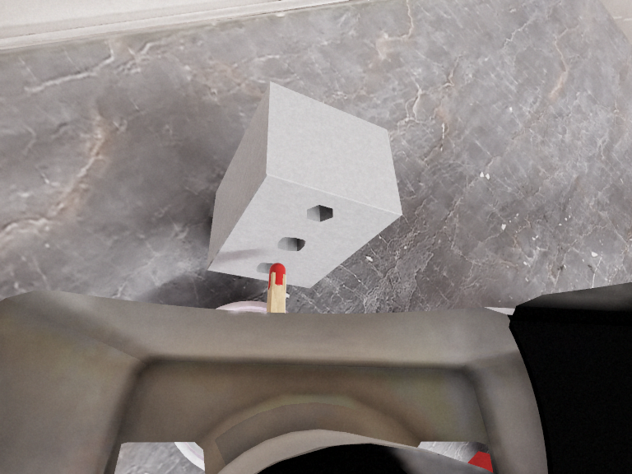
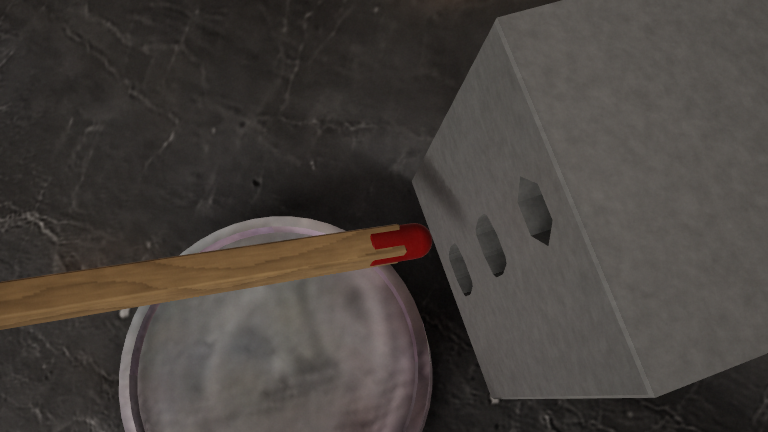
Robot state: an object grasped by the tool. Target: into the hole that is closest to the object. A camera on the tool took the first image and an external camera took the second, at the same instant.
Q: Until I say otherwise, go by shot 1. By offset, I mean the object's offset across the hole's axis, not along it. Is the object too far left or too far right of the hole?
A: left
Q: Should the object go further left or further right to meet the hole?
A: right
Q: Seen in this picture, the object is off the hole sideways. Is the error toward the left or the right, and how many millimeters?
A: Toward the left, 5.9 mm
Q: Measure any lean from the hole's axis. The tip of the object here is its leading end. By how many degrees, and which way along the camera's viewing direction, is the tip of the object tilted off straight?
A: 14° away from the camera
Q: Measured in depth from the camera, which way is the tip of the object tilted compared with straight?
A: Away from the camera
